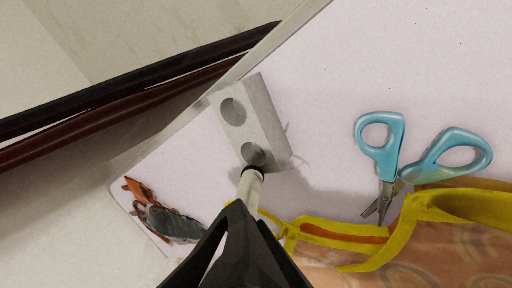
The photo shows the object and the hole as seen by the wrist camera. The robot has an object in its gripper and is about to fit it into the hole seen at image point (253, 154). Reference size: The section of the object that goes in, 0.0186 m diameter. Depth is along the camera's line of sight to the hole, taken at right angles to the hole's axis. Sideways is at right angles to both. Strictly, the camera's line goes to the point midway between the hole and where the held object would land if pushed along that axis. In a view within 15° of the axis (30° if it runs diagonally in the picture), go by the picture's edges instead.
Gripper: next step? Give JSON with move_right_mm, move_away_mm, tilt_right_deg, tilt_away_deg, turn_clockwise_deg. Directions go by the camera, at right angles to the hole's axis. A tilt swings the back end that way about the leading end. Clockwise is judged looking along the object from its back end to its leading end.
{"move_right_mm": -9.8, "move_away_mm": -11.6, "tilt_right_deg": -15, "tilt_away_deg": 14, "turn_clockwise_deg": 0}

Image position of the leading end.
[253, 174]

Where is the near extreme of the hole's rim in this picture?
[259, 145]

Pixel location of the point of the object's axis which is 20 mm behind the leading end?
[249, 191]

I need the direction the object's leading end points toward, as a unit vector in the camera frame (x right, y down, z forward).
[0.12, -0.48, 0.87]

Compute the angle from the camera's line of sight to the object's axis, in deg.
37

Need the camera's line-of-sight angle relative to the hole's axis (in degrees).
44

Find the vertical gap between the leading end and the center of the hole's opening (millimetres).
5.4

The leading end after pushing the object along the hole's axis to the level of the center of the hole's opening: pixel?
[256, 170]

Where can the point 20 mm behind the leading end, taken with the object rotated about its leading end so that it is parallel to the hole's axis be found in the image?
[240, 190]

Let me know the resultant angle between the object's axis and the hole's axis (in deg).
20
